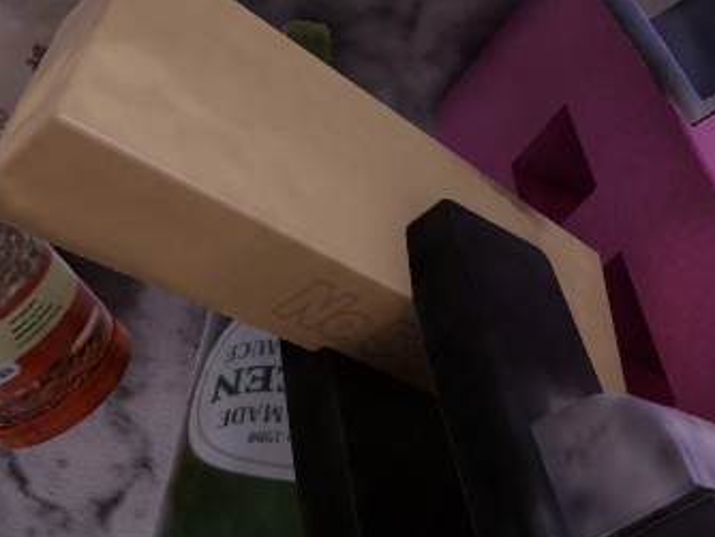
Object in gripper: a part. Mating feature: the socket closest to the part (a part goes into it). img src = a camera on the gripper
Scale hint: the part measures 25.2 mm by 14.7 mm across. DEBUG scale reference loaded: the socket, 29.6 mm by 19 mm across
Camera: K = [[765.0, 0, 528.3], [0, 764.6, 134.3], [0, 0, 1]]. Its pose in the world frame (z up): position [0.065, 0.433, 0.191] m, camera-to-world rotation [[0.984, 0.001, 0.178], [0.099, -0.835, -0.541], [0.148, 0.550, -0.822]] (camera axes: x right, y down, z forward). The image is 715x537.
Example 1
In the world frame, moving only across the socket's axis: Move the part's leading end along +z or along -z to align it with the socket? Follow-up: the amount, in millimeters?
0.1 mm +z

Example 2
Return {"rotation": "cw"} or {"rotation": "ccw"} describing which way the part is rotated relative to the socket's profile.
{"rotation": "cw"}

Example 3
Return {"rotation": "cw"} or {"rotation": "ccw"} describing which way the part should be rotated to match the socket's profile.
{"rotation": "ccw"}
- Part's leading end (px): [574, 345]
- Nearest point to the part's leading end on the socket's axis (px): [574, 345]
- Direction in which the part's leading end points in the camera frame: [0.64, 0.50, 0.59]
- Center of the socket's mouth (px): [602, 358]
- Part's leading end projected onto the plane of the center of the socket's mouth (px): [602, 358]

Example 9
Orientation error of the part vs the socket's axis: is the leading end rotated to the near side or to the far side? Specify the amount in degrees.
11.3° to the far side

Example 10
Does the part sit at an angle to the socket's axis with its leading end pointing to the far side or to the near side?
Far side

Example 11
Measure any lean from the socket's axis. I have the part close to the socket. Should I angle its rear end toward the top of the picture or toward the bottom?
Bottom

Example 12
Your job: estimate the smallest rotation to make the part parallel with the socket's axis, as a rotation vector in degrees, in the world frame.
[-4, -6, 10]

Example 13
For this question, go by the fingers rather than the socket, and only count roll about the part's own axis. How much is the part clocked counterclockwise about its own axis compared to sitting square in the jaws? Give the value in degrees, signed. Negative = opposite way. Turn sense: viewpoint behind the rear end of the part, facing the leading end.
-8.9
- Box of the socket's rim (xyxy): [546, 250, 677, 484]
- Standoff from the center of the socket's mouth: 5.6 mm
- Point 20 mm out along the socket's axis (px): [496, 311]
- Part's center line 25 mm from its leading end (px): [455, 279]
